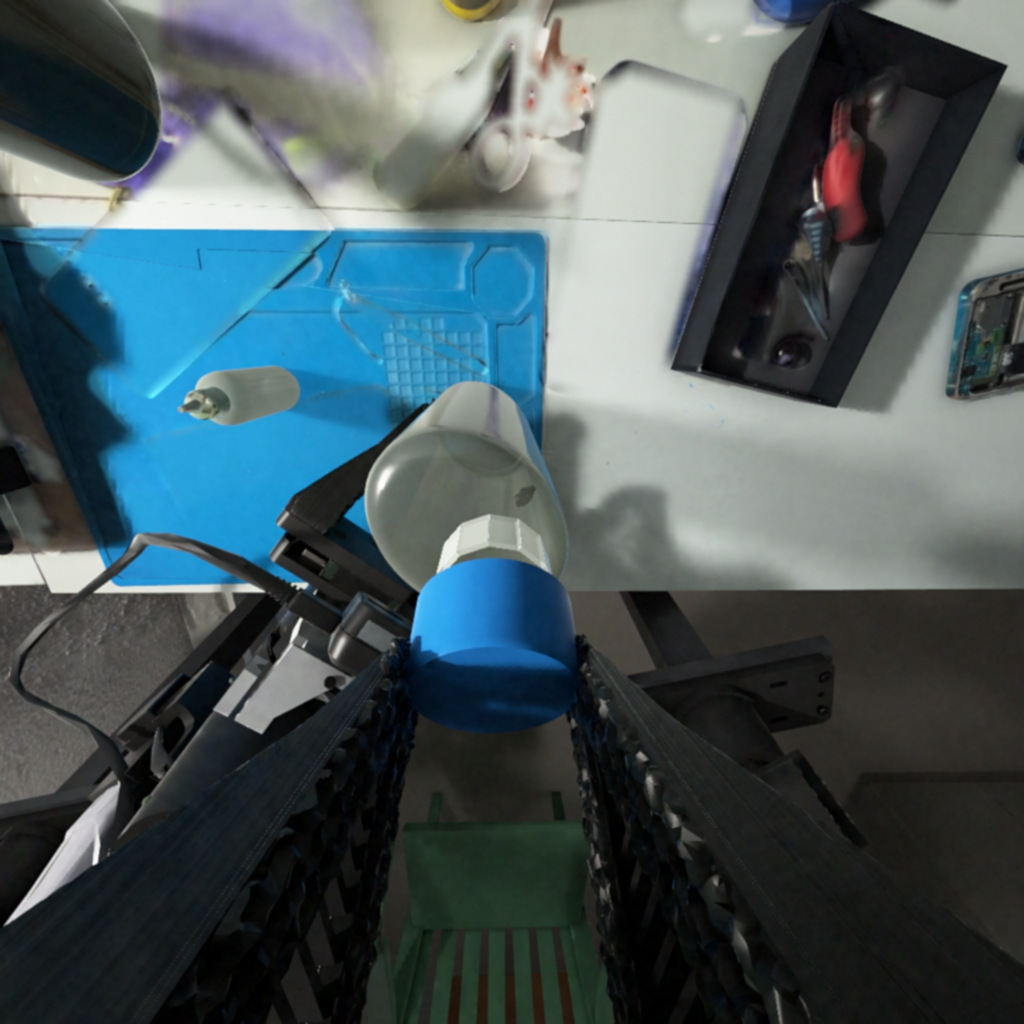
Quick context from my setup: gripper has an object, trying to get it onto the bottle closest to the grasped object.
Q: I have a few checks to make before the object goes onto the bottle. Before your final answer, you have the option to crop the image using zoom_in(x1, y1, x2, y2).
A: zoom_in(350, 490, 610, 750)
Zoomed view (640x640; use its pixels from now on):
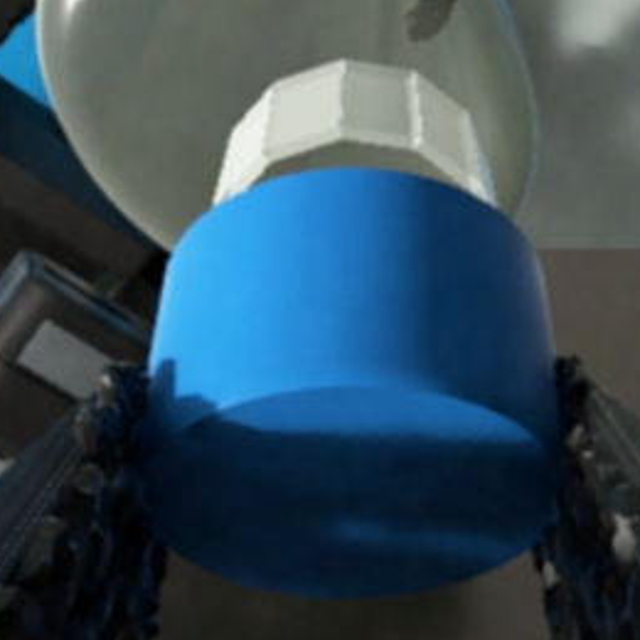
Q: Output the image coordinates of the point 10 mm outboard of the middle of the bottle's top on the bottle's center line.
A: (354, 320)
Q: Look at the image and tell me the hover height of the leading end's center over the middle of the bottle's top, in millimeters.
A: 6.6 mm
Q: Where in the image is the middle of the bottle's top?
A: (354, 262)
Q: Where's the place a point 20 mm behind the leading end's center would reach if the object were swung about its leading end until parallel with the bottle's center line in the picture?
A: (353, 443)
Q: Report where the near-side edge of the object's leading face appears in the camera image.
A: (357, 167)
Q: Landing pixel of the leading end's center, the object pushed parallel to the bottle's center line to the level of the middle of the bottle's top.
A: (356, 263)
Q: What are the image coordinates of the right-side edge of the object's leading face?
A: (542, 300)
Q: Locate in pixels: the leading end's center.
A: (355, 299)
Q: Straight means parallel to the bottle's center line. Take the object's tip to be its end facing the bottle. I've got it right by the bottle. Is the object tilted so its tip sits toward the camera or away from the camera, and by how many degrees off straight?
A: Tip toward the camera, 17.2°
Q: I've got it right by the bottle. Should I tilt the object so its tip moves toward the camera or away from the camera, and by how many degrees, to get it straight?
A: Tip away from the camera, 17.2°
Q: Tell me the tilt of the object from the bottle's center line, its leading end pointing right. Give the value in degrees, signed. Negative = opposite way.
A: -0.2
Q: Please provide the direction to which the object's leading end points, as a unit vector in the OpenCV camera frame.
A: [-0.03, -0.64, 0.77]
